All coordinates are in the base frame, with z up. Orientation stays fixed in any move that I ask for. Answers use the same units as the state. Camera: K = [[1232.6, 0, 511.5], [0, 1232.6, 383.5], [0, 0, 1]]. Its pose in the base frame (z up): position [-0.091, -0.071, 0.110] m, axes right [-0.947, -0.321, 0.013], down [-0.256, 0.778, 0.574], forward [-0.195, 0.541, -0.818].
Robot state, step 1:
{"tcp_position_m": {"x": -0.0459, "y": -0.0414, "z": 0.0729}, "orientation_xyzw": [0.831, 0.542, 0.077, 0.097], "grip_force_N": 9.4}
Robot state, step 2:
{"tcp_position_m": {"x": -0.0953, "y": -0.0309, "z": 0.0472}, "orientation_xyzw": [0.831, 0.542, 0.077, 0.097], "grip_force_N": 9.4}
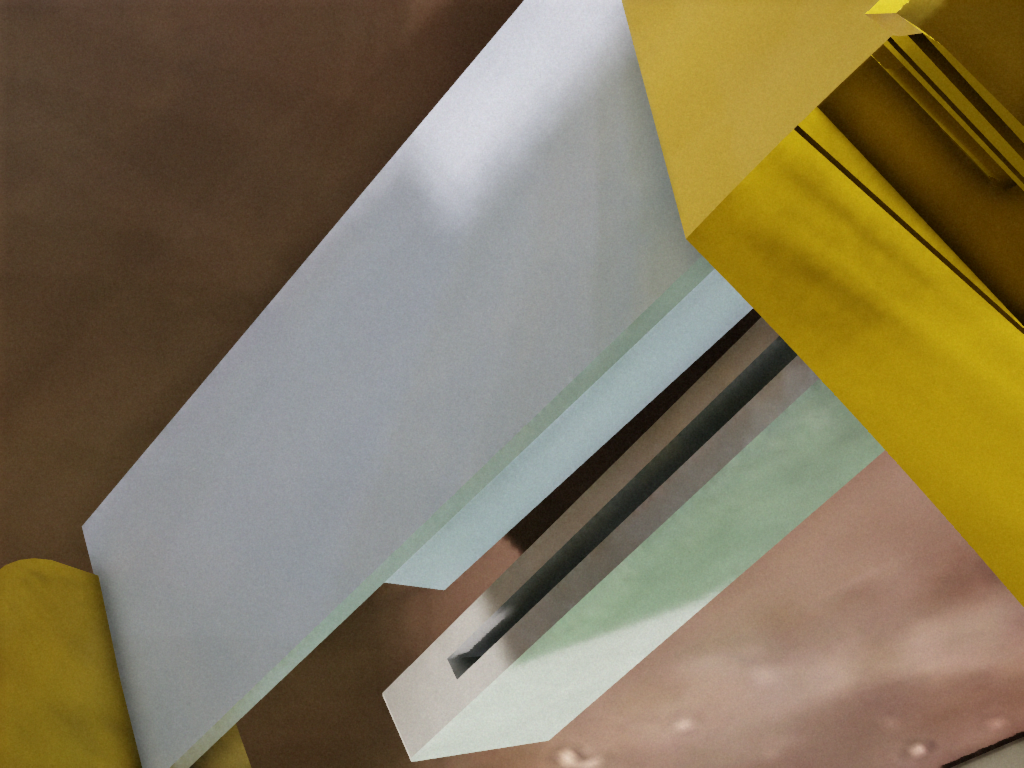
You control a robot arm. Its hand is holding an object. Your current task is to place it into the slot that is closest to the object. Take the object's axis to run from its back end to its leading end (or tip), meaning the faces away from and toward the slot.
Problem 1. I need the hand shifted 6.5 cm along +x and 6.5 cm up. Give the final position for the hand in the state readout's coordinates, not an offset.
{"x": -0.0303, "y": -0.0309, "z": 0.1122}

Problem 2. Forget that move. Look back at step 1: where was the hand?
{"x": -0.0459, "y": -0.0414, "z": 0.0729}

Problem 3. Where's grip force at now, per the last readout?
9.4 N
